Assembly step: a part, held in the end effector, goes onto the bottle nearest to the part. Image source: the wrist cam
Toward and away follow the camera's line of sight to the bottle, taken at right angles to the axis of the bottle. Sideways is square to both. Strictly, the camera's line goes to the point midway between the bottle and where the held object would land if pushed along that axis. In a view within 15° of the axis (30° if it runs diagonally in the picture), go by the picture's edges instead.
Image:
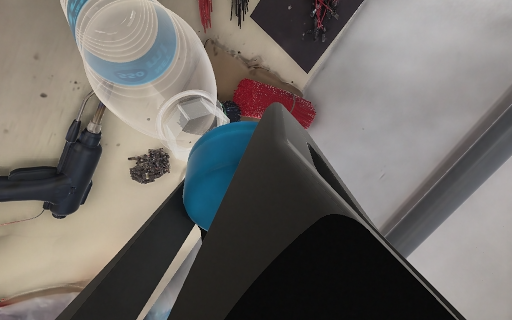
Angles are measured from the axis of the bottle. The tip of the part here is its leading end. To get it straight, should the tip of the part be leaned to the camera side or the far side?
Lean it 13° to the camera side.
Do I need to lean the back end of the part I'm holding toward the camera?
No.
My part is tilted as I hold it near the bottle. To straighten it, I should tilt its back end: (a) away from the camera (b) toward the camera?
a
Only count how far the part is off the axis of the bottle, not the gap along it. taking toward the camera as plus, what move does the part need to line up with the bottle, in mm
-17 mm
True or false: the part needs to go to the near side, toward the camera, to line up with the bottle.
False
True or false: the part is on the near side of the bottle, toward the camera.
True
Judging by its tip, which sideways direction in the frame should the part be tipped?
Left
